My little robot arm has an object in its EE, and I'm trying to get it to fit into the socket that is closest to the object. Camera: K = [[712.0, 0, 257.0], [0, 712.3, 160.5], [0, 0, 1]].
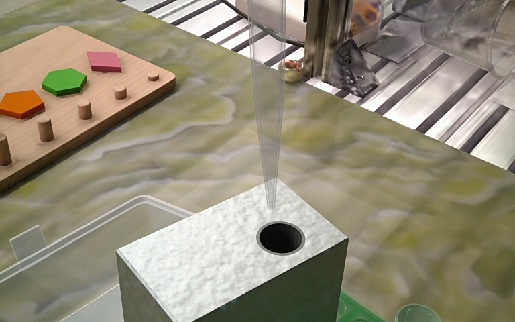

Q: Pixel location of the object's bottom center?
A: (271, 208)
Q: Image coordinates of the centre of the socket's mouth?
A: (280, 237)
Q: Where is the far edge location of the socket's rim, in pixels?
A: (281, 223)
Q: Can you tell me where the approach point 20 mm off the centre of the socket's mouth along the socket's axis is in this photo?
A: (284, 185)
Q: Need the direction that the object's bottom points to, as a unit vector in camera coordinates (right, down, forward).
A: [0.03, 0.87, 0.49]
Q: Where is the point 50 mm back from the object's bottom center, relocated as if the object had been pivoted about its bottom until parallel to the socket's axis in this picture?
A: (281, 55)
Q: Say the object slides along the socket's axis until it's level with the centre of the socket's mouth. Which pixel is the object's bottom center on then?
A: (269, 232)
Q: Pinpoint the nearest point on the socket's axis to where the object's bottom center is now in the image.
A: (282, 213)
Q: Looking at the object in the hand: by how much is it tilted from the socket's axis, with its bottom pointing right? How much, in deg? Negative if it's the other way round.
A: +4
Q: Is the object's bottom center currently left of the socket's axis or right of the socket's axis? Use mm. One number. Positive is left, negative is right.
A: +3
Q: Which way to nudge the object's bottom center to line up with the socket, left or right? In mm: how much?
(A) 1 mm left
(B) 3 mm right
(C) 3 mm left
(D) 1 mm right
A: B
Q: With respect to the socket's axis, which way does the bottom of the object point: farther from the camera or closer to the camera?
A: closer
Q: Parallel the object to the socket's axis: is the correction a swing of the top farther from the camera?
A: no
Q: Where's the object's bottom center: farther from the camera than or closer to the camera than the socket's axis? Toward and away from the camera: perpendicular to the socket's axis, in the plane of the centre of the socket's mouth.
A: farther
